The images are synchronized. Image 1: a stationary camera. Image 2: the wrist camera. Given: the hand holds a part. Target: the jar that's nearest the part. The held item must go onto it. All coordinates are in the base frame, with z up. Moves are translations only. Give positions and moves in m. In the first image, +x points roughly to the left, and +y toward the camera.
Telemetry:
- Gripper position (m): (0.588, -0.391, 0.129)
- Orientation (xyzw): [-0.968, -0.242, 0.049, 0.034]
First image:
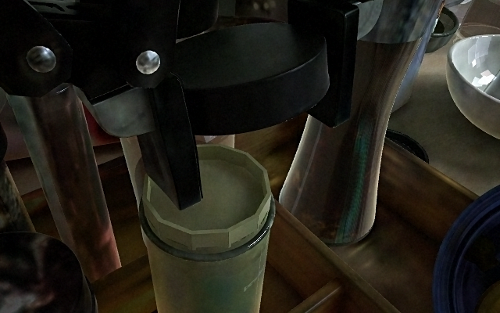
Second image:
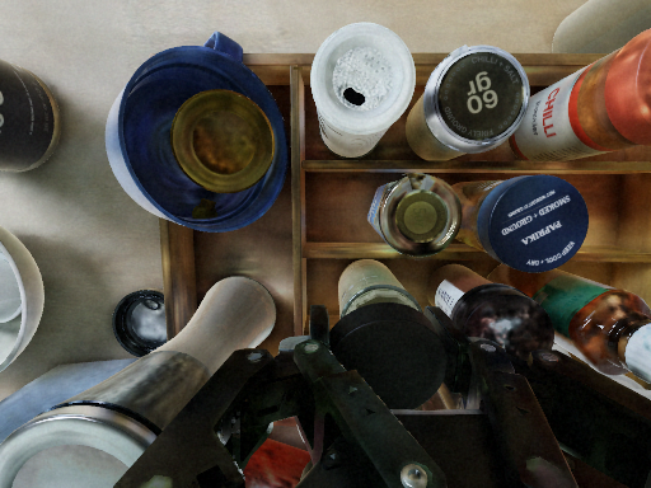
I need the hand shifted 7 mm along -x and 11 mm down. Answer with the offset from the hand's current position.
(-0.007, 0.000, -0.011)
